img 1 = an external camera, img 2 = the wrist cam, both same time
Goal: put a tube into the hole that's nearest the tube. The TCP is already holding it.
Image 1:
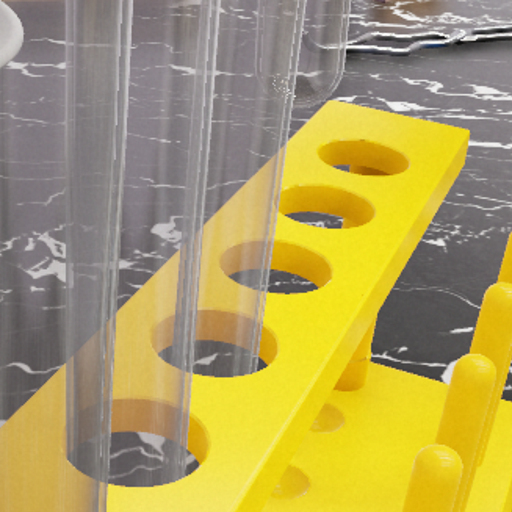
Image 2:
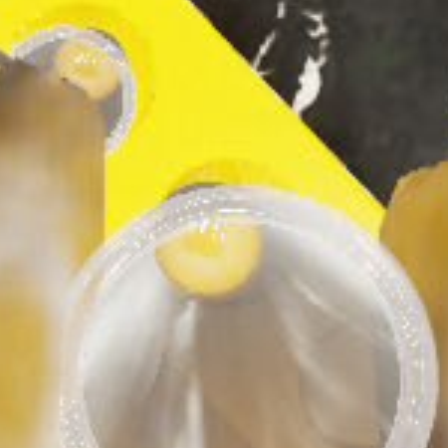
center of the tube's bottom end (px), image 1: (296,104)
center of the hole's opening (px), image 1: (275,265)
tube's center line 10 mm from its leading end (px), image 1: (300,48)
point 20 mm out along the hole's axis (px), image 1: (288,169)
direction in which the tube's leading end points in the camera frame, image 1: [-0.03, 0.79, 0.61]
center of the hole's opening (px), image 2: (228,233)
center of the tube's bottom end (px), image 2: (206,240)
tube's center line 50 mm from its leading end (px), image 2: (211,259)
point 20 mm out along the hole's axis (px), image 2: (237,250)
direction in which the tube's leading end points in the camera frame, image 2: [0.05, -0.05, 1.00]
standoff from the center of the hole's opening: 34.5 mm
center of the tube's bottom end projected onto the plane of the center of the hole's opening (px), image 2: (195,211)
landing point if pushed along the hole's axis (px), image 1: (272,279)

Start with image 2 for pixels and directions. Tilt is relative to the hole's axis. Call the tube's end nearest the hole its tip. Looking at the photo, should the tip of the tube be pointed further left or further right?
It should be pointed further left.

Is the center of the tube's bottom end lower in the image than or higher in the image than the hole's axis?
higher

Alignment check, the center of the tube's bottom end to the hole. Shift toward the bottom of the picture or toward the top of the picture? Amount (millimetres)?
down, 3.2 mm

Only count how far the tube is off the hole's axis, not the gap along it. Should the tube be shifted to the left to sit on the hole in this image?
No

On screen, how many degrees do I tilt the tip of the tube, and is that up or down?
5°, up

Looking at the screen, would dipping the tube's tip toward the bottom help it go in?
No
